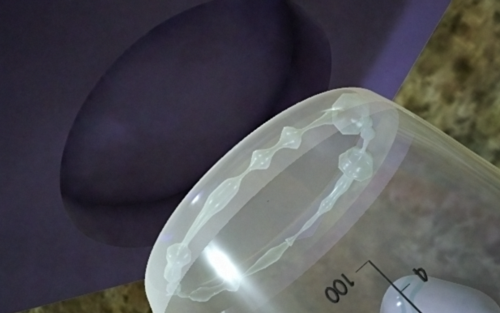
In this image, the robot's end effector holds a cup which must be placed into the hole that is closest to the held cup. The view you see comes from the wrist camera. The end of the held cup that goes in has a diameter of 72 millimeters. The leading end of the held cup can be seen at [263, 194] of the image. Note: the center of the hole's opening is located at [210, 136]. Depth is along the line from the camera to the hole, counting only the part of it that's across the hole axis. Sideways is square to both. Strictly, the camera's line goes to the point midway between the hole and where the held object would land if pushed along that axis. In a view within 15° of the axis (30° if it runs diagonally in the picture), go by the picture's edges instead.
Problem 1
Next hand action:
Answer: Tilt the cup's tail end 9° towards the camera, pivoting on its leading end. Shift the cup 5 mm towards the camera. Then push it straight in.
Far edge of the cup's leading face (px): [289, 225]
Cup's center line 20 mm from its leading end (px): [322, 260]
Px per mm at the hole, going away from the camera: 2.5
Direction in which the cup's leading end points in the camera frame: [-0.63, -0.68, 0.39]
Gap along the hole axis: 19 mm
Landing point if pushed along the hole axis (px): [219, 144]
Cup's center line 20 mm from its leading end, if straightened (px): [318, 257]
